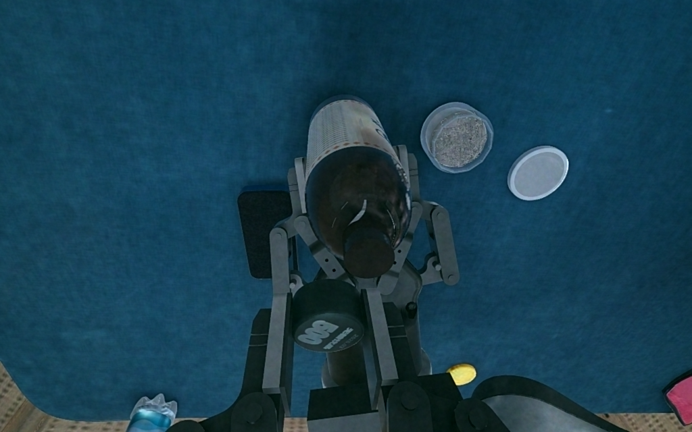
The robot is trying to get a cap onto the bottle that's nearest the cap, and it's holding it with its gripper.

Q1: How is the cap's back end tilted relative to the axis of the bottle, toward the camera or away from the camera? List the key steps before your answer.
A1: Leading end at [326, 300]
10 mm back along its center line: [327, 321]
If it were straight, that would be at [327, 319]
The difference has a component of 2.4 px away from the camera
At about 1.75 px/mm, that's 2.4 / 1.75 = 1.4 mm
Its back end leans asin(1.4 / 10) = 8° that way, so its leading end points toward the camera
Final answer: away
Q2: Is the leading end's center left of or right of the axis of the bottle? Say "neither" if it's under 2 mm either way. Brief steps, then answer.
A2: Leading end at [326, 300], bottle at [369, 259]
Gap along the axis ≈ 21.5 mm
Pushed straight on, it lands at [325, 266]
Its miss has a component of 44.0 px left
Scale that way ≈ 2.14 px/mm
Offset = 44.0 / 2.14 = 20.6 mm
Final answer: left
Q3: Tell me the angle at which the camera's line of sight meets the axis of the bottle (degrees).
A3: 40 deg
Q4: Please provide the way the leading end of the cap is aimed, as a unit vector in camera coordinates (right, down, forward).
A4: [-0.08, -0.64, 0.76]
